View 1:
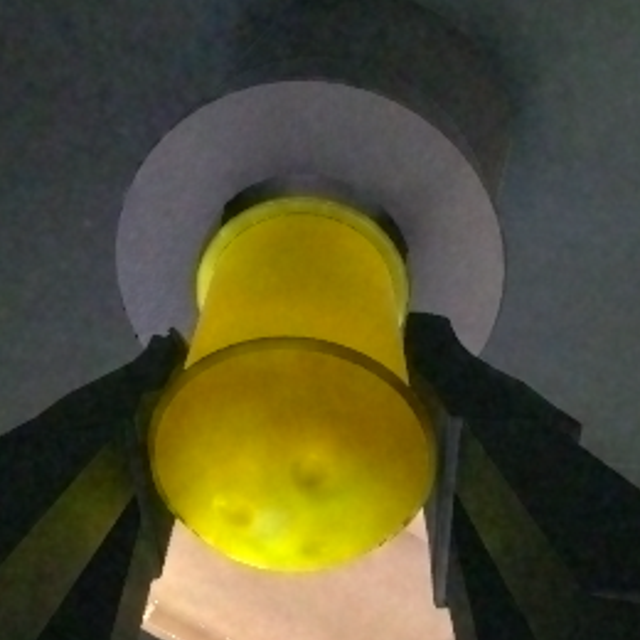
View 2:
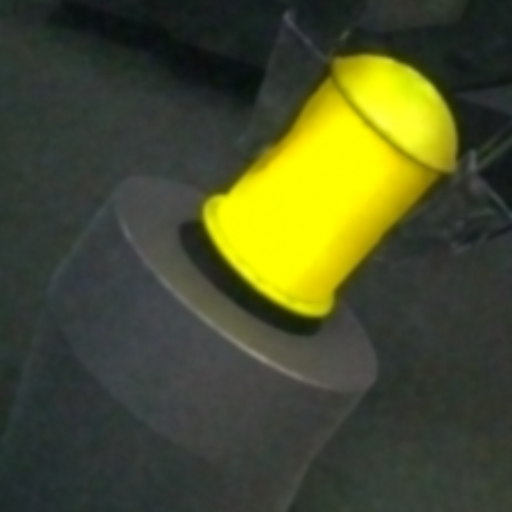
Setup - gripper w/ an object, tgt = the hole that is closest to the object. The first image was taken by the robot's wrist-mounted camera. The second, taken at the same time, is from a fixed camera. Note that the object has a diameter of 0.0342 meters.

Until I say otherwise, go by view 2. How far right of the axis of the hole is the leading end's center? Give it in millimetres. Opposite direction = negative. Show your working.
Leading end at (266, 257), hole at (250, 276)
Gap along the axis ≈ 5.5 mm
Pushed straight in, it lands at (251, 277)
Its miss has a component of 1.0 px right
Scale that way ≈ 4.79 px/mm
Offset = 1.0 / 4.79 = 0.2 mm
Answer: +0.2

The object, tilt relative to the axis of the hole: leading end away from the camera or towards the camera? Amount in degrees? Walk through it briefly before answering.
If it were straight, the object would be seen about 72° from end-on
It's seen about 68° from end-on
Its back end leans 72 - 68 = 4° towards the camera, so its leading end points away from the camera
Answer: away, 4°

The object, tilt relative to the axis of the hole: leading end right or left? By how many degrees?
left, 4°

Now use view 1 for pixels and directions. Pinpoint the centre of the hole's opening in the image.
(303, 278)

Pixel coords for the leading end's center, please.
(301, 292)

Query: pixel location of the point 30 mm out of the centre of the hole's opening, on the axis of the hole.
(281, 366)

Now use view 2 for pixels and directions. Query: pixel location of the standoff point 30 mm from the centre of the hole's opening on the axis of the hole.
(336, 165)

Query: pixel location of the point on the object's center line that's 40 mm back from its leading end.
(391, 117)

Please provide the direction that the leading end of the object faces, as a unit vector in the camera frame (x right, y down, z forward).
[-0.64, 0.72, 0.26]

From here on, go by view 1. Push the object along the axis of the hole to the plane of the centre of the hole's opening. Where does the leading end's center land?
(304, 279)
